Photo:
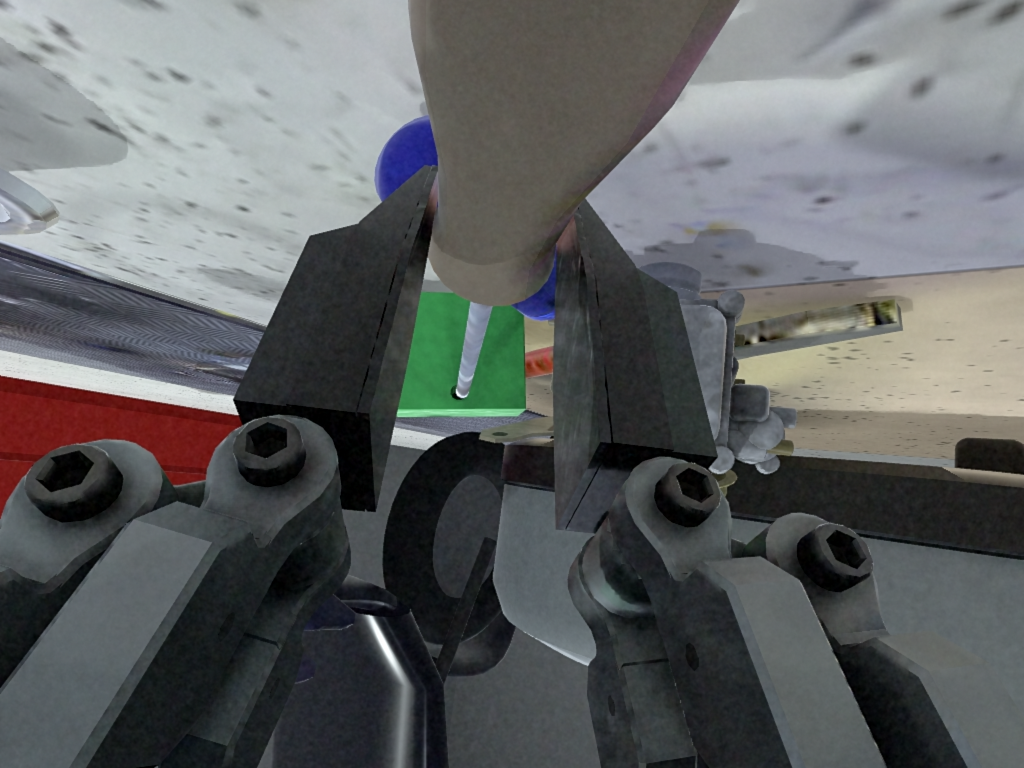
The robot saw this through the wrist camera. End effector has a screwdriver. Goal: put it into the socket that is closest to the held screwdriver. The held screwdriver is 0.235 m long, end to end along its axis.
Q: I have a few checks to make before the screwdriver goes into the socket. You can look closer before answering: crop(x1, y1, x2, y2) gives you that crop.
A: crop(410, 330, 510, 430)
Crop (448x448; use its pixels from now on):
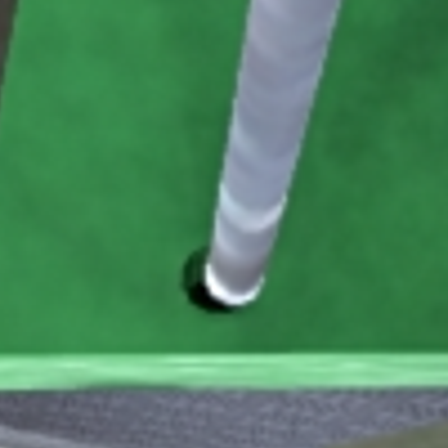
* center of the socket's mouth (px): (217, 278)
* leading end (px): (234, 277)
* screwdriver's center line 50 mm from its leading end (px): (275, 153)
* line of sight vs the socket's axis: 7.8°
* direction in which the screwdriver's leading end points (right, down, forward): [-0.15, 0.21, 0.97]

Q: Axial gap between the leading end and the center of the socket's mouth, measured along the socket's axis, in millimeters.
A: Hard to tell from nearly end-on: about 0 to 23 mm. A look from the side would help.
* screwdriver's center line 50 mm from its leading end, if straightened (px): (243, 190)
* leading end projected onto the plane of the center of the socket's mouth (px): (234, 280)

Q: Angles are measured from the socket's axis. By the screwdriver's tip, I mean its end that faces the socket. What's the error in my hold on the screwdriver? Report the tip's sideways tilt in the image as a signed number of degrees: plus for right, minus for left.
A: -2.8°

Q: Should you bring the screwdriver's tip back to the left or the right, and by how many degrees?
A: The right, 2.8°

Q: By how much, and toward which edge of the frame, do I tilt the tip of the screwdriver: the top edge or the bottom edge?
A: 3.4° toward the top edge

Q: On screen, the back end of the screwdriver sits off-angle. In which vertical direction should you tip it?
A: Down

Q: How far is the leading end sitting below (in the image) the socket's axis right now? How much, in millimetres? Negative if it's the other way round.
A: 0.1
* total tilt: 4.4°
